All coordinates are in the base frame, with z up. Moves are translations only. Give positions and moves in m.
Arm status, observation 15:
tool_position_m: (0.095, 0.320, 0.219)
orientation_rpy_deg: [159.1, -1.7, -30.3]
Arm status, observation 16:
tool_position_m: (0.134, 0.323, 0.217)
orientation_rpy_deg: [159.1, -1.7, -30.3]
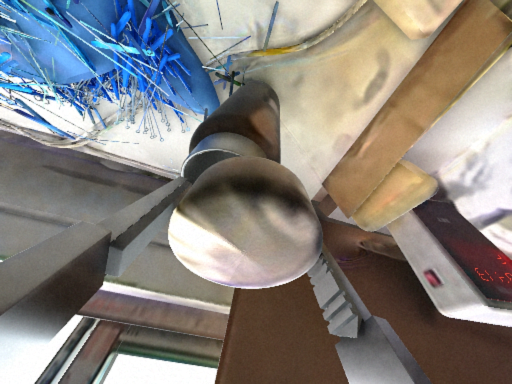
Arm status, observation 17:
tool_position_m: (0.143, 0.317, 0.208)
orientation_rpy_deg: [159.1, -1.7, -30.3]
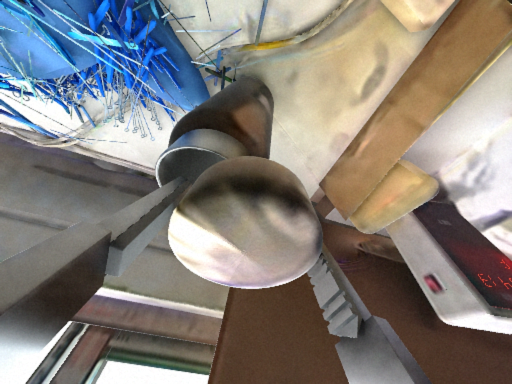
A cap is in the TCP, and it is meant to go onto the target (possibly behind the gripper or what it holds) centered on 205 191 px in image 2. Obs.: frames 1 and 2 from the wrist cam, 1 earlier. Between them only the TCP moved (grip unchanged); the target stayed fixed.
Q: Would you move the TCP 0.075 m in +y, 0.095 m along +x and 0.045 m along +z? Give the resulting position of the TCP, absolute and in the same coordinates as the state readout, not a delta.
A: (0.238, 0.392, 0.253)
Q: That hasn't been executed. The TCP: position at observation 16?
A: (0.134, 0.323, 0.217)
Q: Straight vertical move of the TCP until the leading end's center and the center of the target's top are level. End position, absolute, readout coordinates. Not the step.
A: (0.143, 0.317, 0.201)
